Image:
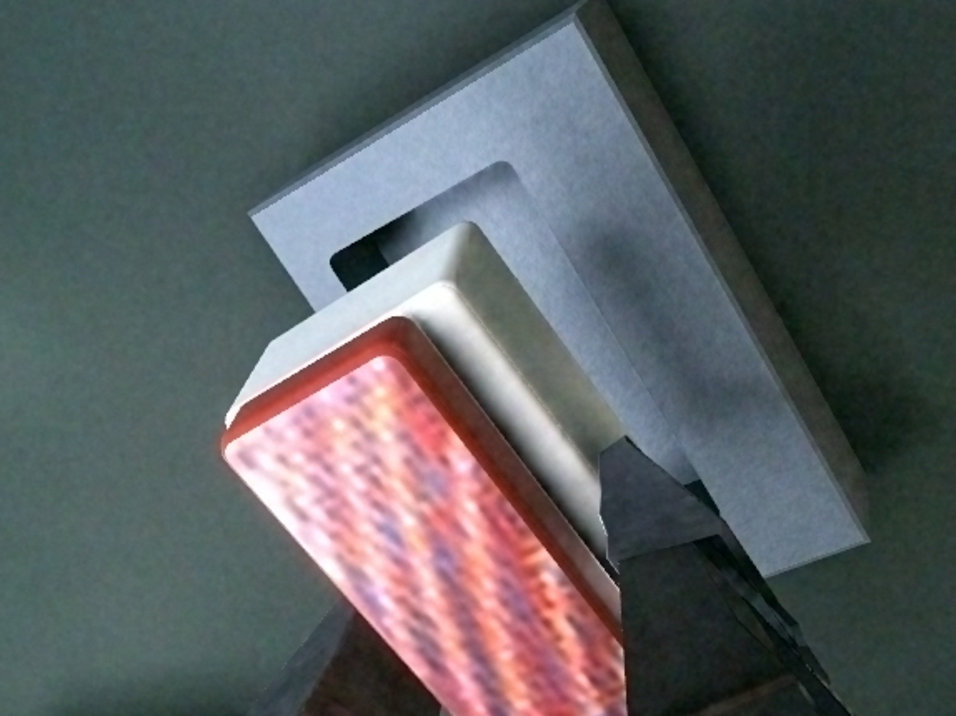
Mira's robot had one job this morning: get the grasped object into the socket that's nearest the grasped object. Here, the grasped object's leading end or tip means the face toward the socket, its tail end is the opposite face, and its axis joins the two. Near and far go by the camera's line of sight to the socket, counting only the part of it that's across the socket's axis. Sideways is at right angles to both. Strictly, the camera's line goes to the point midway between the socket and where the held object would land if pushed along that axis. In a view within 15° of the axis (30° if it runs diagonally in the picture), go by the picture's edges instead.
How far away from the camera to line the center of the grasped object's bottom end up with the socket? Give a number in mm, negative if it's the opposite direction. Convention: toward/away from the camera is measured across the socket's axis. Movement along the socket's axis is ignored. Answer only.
9.5

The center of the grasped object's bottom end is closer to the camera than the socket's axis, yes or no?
Yes

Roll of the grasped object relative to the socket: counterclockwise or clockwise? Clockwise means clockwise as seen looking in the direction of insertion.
Counterclockwise

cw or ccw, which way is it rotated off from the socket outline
ccw

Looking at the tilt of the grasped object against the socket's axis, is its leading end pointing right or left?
Left

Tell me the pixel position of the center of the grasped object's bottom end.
[518, 475]

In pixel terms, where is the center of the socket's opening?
[527, 390]

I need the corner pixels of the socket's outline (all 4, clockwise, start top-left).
[324, 258], [506, 155], [724, 519], [545, 586]

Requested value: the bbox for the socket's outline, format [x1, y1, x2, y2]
[324, 155, 724, 586]

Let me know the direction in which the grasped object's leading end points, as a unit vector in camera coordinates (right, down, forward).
[0.08, -0.49, 0.87]

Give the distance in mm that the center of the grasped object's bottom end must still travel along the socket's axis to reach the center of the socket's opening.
39.0 mm

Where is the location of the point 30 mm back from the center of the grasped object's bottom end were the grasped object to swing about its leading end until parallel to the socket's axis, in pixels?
[460, 607]

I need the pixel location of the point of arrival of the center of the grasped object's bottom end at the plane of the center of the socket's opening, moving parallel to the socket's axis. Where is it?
[571, 356]

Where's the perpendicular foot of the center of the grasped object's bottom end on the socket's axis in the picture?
[467, 513]
